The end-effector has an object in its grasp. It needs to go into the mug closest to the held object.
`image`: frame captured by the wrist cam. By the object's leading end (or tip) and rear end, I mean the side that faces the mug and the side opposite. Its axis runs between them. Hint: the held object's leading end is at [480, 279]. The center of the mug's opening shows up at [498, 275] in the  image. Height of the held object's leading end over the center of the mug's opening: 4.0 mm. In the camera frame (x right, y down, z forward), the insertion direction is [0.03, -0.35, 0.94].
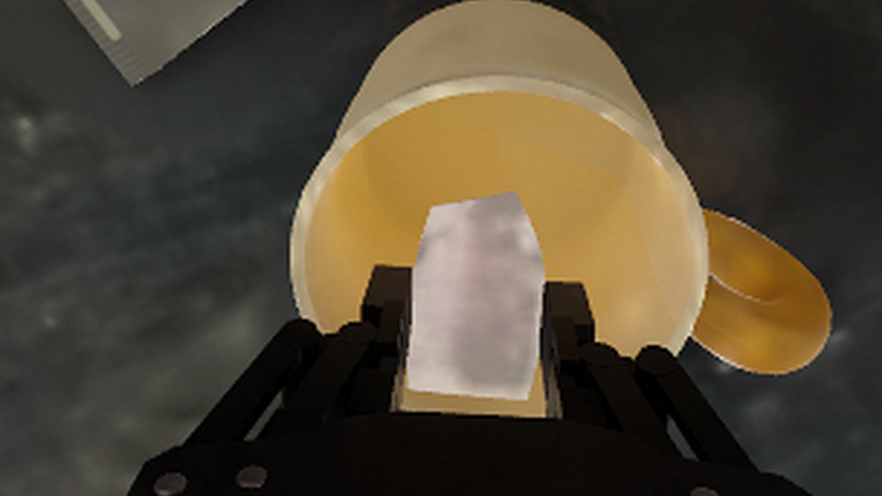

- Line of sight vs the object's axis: 42°
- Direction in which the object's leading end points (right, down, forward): [0.03, -0.48, 0.87]
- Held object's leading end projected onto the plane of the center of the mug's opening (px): [481, 269]

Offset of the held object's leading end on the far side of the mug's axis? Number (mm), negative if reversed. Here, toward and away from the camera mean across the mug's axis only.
-1.5

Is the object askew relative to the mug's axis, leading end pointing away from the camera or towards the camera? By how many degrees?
Towards, 9°

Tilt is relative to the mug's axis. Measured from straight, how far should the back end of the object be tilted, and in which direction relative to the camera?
9°, toward the camera
